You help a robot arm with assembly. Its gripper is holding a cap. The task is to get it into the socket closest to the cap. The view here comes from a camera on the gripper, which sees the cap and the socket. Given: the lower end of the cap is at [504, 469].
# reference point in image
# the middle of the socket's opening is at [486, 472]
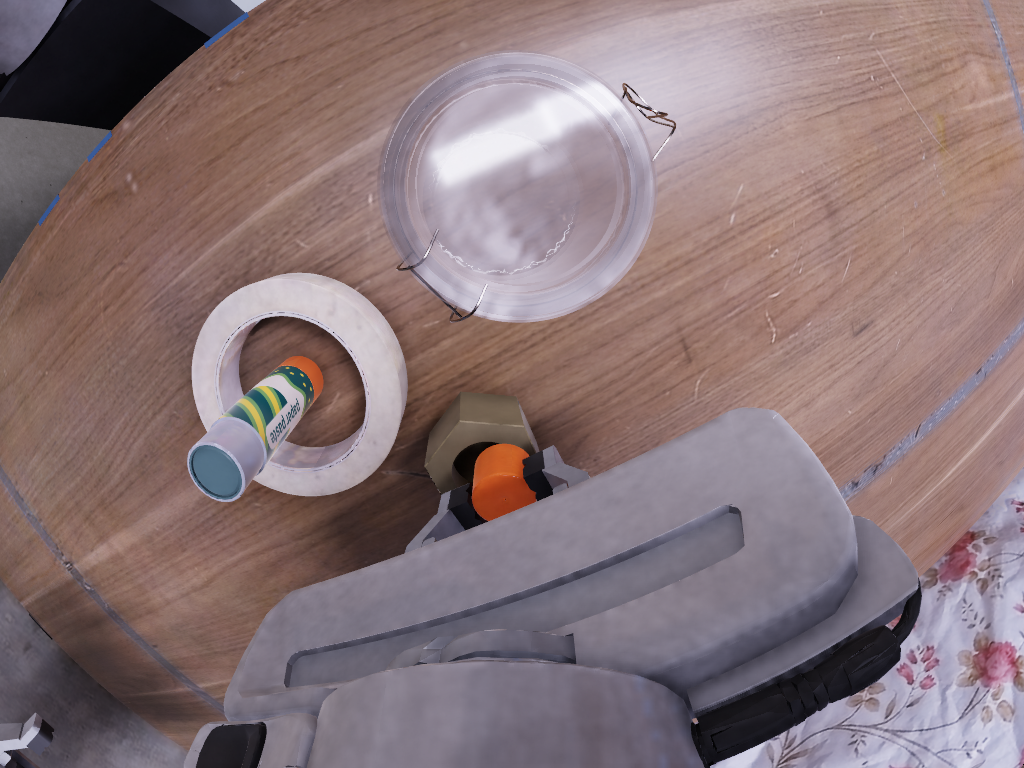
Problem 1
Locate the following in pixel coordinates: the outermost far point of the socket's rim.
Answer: [489, 500]
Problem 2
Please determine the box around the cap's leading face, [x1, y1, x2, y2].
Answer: [474, 443, 533, 493]
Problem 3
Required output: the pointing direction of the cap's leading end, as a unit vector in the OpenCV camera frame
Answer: [-0.02, -0.37, 0.93]
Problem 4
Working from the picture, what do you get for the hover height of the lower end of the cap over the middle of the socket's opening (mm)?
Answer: 6.8 mm
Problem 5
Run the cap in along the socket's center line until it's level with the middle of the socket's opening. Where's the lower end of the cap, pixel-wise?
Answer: [503, 461]
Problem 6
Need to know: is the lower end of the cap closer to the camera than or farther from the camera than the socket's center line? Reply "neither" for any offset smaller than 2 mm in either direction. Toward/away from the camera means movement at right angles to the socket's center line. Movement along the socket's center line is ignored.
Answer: Closer
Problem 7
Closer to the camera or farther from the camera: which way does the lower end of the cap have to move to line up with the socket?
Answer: Farther
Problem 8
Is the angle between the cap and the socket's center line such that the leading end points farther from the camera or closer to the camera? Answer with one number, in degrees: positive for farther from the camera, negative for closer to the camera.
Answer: -1
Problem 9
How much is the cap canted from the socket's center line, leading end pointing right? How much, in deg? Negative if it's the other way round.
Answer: 4
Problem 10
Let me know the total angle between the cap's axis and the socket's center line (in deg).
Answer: 5 degrees
